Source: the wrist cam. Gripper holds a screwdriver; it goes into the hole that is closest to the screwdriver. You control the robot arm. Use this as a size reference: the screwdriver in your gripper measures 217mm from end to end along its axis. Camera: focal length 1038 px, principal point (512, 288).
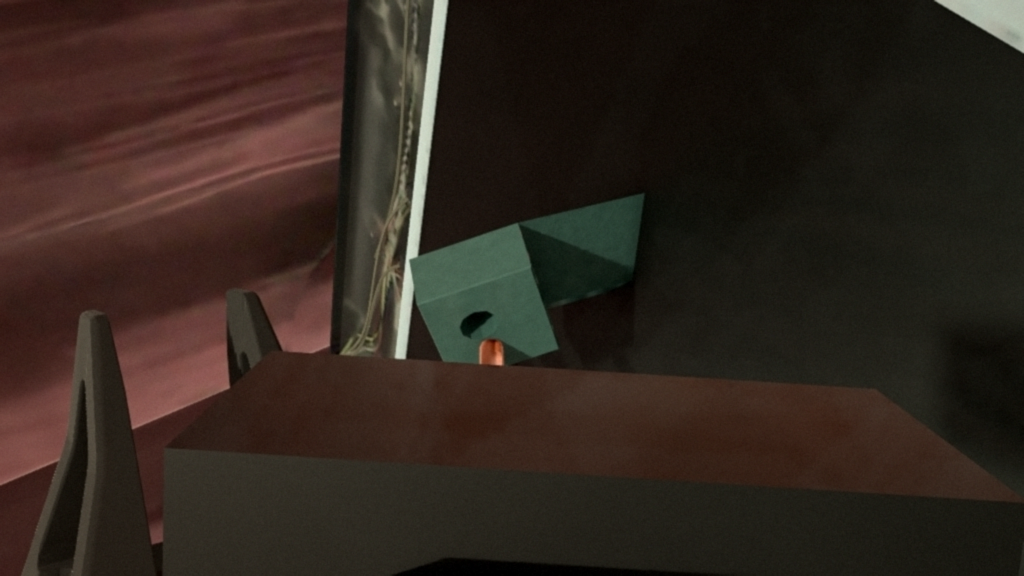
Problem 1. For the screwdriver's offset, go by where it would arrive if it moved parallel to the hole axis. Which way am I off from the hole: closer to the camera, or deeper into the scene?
Deeper into the scene.
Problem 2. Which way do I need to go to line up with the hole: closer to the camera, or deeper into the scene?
Closer to the camera.
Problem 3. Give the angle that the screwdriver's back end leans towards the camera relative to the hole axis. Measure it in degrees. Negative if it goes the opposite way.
+3
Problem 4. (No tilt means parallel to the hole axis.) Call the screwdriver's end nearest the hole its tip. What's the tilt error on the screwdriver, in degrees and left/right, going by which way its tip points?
10° right
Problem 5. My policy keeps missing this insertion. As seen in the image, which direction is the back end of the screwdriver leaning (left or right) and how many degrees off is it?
Left, 10 degrees
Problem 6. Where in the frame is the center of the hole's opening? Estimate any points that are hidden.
(479, 325)
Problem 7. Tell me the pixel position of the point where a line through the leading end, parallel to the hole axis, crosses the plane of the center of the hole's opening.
(491, 345)
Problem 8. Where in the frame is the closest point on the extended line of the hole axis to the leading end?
(479, 326)
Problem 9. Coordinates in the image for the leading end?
(491, 347)
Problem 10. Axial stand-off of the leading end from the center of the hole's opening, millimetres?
0.6 mm
